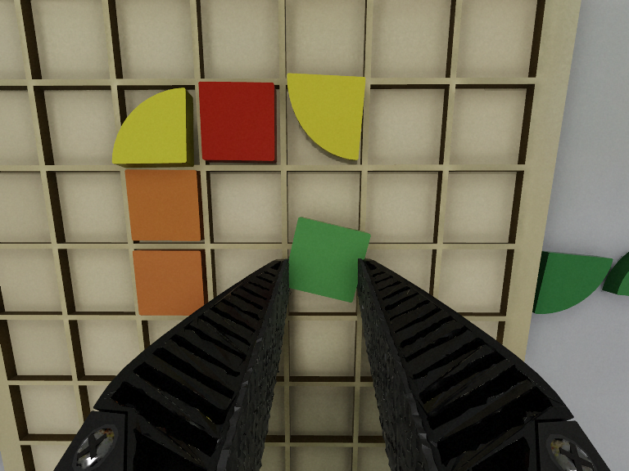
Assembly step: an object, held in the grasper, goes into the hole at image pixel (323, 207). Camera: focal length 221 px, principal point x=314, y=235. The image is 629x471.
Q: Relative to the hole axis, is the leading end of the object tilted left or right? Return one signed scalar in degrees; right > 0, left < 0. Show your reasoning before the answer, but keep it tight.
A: Leading end at x=325, y=257
10 mm back along its center line: x=326, y=264
If it were straight, that would be at x=327, y=264
The difference has a component of 0.8 px left
At about 2.96 px/mm, that's 0.8 / 2.96 = 0.3 mm
Its tail end leans asin(0.3 / 10) = 2° that way, so its leading end points right
Answer: 2

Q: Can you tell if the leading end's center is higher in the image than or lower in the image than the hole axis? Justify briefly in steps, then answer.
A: Leading end at x=325, y=257, hole at x=323, y=207
Gap along the axis ≈ 2.3 mm
Pushed straight in, it lands at x=325, y=256
Its miss has a component of 48.4 px down in the image
Scale that way ≈ 2.56 px/mm
Offset = 48.4 / 2.56 = 18.9 mm
Answer: lower

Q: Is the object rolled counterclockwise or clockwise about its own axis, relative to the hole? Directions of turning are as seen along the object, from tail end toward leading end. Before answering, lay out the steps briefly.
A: Across its leading end, its midline runs from x=292, y=249 to x=359, y=265
Matched to the hole, that would run from x=291, y=257 to x=360, y=258
So it's rolled about 13° clockwise
Answer: clockwise

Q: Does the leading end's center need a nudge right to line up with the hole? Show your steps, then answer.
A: Leading end at x=325, y=257, hole at x=323, y=207
Gap along the axis ≈ 2.3 mm
Pushed straight in, it lands at x=325, y=256
Its miss has a component of 2.1 px right
Scale that way ≈ 2.58 px/mm
Offset = 2.1 / 2.58 = 0.8 mm
Answer: no

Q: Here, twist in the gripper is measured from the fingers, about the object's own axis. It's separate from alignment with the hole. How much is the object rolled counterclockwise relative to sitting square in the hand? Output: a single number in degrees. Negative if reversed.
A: -14

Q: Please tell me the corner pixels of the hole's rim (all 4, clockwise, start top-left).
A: x=286, y=170, x=362, y=170, x=359, y=244, x=287, y=243

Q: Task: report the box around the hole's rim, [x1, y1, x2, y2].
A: [286, 170, 362, 244]

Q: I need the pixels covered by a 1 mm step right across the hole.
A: 2.6

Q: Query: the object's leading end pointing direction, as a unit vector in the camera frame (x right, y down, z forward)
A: [0.03, -0.14, 0.99]
